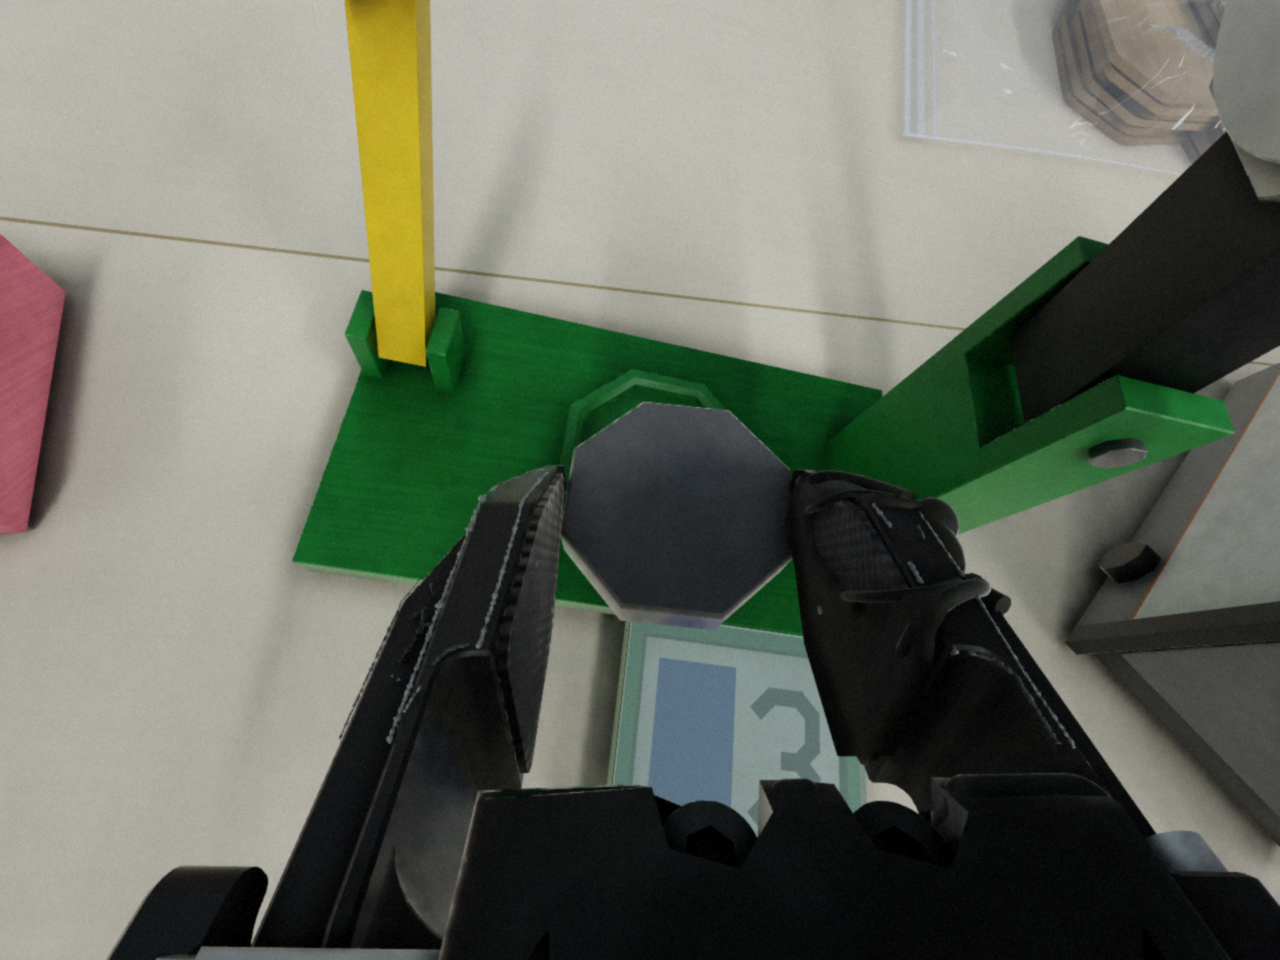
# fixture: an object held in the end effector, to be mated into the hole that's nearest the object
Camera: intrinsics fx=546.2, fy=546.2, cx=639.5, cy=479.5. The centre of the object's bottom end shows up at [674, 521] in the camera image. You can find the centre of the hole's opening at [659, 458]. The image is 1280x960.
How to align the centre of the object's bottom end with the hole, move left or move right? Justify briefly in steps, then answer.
Lower end at [674, 521], hole at [659, 458]
Gap along the axis ≈ 28.2 mm
Pushed straight in, it lands at [645, 553]
Its miss has a component of 14.6 px left
Scale that way ≈ 3.63 px/mm
Offset = 14.6 / 3.63 = 4.0 mm
So: right
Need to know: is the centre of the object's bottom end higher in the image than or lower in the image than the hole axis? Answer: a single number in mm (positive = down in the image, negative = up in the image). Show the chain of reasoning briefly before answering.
Lower end at [674, 521], hole at [659, 458]
Gap along the axis ≈ 28.2 mm
Pushed straight in, it lands at [645, 553]
Its miss has a component of 95.8 px down in the image
Scale that way ≈ 3.52 px/mm
Offset = 95.8 / 3.52 = 27.2 mm
So: 27.2
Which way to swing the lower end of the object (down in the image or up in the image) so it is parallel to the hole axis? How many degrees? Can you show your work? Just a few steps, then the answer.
Lower end at [674, 521]
10 mm back along its center line: [679, 502]
If it were straight, that would be at [687, 506]
The difference has a component of 3.7 px up in the image
At about 4.84 px/mm, that's 3.7 / 4.84 = 0.8 mm
Its top leans asin(0.8 / 10) = 5° that way, so its lower end points down in the image
So: up, 5°
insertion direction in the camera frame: [-0.20, 0.36, 0.91]
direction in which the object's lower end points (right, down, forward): [-0.04, 0.44, 0.90]
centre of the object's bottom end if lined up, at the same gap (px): [688, 410]
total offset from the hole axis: 27.5 mm
